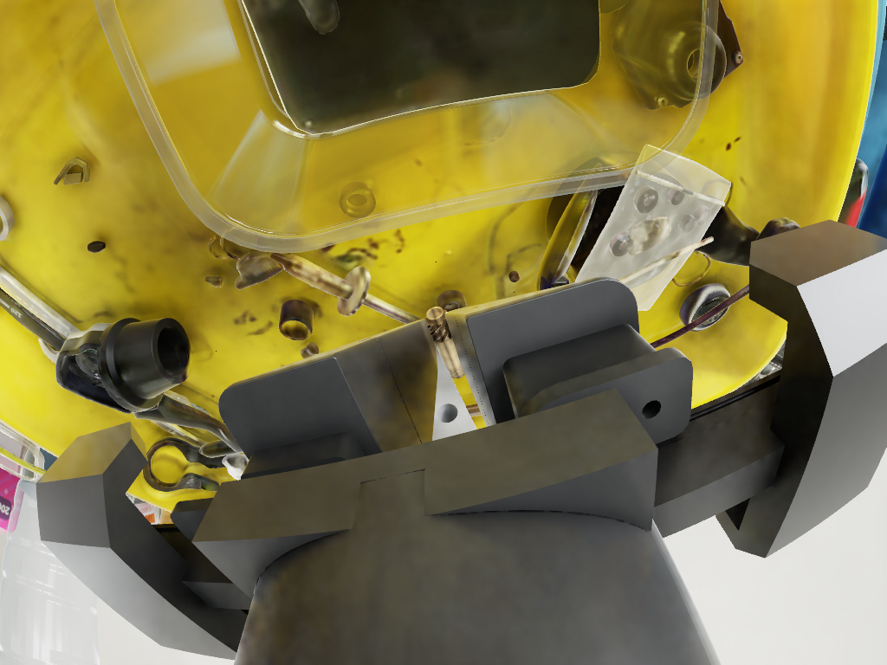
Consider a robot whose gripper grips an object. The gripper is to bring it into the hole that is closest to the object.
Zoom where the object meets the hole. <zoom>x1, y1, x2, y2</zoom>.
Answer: <zoom>400, 290, 540, 430</zoom>
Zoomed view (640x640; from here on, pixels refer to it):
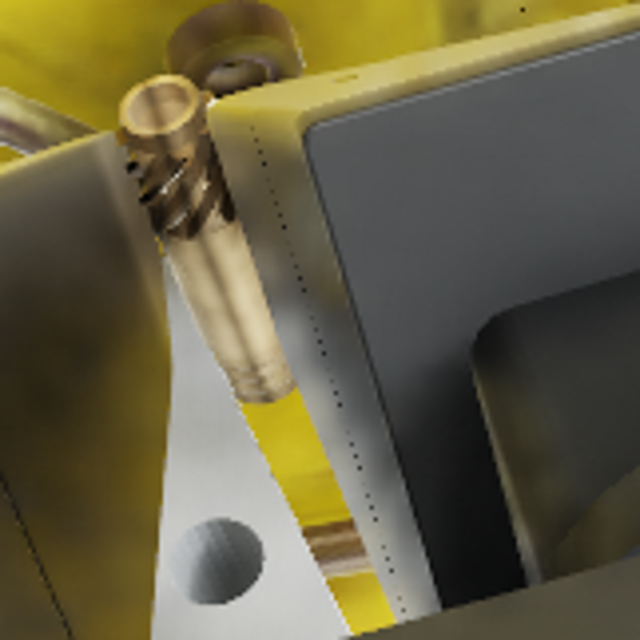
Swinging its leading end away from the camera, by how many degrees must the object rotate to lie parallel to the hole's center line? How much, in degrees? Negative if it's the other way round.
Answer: +4
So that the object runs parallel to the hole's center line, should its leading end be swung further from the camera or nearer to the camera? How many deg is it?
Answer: Further, 4°
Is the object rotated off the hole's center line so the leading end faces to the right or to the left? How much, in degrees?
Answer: 0°
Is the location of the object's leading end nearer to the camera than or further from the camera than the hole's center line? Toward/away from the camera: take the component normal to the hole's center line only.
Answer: Further
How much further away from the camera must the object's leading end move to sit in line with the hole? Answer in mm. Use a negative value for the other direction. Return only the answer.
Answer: -8.7
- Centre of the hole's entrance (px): (216, 561)
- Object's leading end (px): (264, 372)
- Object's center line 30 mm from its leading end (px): (169, 132)
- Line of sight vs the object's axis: 39°
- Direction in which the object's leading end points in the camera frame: [0.25, 0.65, 0.71]
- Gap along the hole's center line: 11.0 mm
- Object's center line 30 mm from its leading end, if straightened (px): (178, 148)
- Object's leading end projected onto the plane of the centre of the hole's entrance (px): (290, 437)
